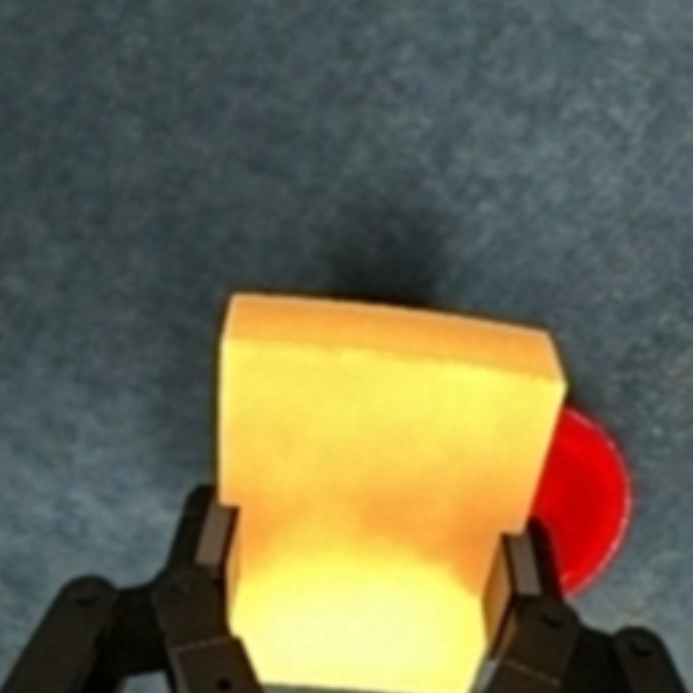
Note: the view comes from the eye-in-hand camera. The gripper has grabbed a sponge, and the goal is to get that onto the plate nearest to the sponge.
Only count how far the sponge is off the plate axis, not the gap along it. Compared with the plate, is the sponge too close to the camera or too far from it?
Too close
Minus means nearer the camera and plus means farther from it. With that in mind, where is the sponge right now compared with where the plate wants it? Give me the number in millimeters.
-32.9 mm
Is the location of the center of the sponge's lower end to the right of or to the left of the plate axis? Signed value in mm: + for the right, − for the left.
-27.0
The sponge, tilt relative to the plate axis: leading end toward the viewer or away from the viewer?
Away
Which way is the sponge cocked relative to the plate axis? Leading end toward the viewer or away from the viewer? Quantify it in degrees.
Away, 4 deg
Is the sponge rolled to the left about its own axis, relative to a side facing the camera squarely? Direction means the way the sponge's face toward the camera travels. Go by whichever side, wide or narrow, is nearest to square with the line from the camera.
No
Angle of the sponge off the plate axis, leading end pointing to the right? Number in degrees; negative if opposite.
0
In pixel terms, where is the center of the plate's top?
(469, 523)
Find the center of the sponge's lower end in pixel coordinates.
(369, 492)
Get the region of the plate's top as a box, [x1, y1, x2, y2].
[307, 387, 629, 626]
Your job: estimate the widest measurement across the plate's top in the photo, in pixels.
322 px
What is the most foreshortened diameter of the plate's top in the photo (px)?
238 px
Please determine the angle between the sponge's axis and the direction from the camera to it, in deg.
38 deg
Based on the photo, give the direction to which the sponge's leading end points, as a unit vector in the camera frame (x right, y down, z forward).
[0.02, -0.65, 0.76]
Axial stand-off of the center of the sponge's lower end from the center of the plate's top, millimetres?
21.7 mm
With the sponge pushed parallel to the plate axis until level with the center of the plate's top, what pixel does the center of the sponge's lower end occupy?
(370, 440)
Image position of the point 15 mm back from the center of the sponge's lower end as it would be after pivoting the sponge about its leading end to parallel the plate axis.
(368, 534)
